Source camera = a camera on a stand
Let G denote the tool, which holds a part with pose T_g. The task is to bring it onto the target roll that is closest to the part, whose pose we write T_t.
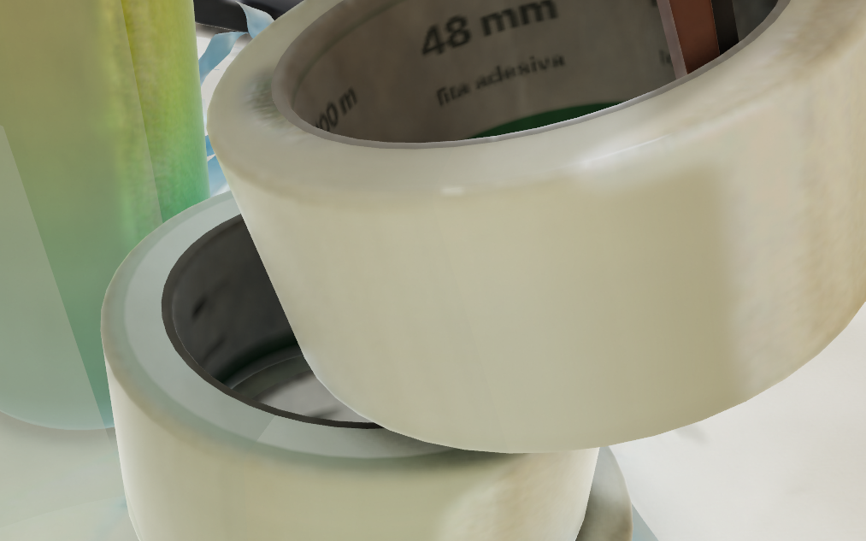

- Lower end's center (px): (570, 242)
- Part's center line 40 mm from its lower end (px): (527, 47)
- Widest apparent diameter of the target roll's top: 523 px
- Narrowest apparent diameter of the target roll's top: 306 px
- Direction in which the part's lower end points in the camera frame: [0.26, 0.79, 0.56]
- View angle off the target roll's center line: 54.8°
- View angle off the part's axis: 55.5°
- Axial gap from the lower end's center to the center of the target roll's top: 20.2 mm
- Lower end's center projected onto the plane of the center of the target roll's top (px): (556, 328)
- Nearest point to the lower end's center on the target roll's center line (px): (370, 205)
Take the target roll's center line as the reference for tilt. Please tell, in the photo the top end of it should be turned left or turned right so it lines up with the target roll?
right
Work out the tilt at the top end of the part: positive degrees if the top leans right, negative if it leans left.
-18.4°
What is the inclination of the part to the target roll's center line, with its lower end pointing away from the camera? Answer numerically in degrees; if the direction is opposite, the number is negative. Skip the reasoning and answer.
3.0
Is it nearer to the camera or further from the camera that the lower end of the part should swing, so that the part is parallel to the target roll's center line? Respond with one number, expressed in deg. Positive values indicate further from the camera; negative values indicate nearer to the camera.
-3.0
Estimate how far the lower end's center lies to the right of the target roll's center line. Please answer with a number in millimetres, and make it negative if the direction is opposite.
38.6
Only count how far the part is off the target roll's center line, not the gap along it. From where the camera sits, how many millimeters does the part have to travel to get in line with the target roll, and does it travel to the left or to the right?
38.6 mm, to the left
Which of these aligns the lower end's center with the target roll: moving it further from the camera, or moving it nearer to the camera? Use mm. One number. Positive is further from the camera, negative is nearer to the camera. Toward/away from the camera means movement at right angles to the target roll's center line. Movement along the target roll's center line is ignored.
6.2
